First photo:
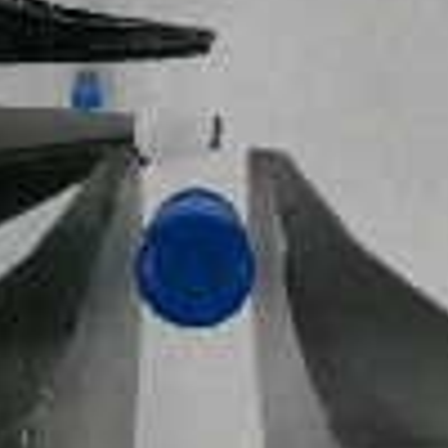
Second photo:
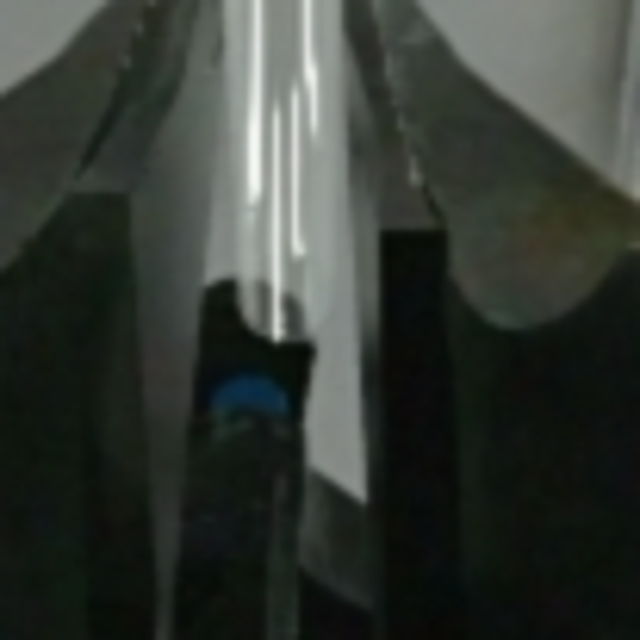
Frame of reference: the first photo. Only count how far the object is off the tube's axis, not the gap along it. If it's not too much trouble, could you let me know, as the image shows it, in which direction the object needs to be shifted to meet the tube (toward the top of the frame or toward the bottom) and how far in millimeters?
Toward the top of the frame, 6 mm
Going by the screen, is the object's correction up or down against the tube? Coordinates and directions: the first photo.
The correction is up on the screen.
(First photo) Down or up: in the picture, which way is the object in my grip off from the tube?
down
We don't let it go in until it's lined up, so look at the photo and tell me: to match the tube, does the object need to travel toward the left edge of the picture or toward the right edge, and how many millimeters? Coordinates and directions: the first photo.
Toward the left edge, 4 mm
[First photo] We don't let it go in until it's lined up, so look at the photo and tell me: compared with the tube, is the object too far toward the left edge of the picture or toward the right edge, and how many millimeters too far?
Toward the right edge, 4 mm
